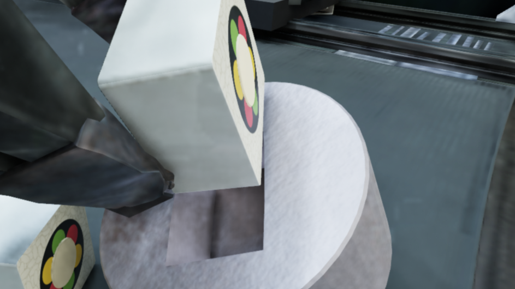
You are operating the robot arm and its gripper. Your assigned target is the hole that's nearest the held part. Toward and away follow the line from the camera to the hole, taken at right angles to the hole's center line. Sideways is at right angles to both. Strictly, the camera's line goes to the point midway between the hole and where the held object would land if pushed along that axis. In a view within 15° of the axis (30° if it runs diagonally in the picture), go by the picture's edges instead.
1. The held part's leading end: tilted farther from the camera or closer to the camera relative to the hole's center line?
farther

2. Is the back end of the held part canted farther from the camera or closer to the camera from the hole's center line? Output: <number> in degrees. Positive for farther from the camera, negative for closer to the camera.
-6

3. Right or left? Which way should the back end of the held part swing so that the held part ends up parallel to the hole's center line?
left

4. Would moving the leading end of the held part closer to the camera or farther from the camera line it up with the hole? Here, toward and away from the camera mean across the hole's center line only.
closer

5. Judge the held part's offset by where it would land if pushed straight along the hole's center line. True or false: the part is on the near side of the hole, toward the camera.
False

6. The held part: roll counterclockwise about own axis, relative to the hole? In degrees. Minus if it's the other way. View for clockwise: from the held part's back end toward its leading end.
-2

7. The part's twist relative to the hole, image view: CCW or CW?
CW

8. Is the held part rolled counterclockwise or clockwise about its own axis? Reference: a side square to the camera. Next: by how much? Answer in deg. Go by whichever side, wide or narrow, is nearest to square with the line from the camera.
22 deg clockwise
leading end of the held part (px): x=223, y=131
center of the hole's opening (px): x=217, y=184
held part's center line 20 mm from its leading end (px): x=198, y=74
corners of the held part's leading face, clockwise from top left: x=194, y=88, x=264, y=76, x=260, y=188, x=175, y=195
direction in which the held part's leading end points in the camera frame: [0.27, 0.56, 0.78]
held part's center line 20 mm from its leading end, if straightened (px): x=186, y=76
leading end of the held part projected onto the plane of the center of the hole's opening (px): x=231, y=143
